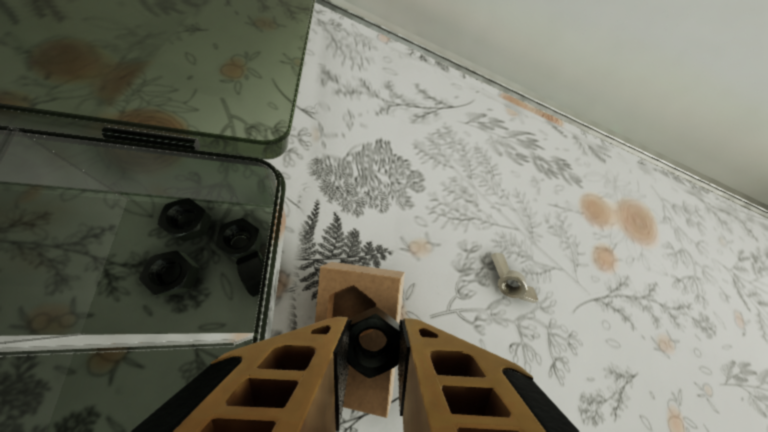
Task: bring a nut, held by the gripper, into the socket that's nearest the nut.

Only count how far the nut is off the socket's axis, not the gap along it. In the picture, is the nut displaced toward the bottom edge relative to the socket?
Yes
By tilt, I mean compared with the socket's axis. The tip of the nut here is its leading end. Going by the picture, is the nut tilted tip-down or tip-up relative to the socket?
tip-down
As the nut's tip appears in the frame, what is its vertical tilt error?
Tip tilted down
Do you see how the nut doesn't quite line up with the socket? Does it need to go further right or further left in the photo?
It needs to go further left.
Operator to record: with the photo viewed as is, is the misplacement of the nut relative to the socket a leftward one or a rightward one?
Rightward
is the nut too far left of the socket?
no
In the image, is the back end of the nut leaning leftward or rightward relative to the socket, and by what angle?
Rightward, 12°
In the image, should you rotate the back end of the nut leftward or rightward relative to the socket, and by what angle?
Leftward, 12°
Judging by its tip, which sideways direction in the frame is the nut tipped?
Left
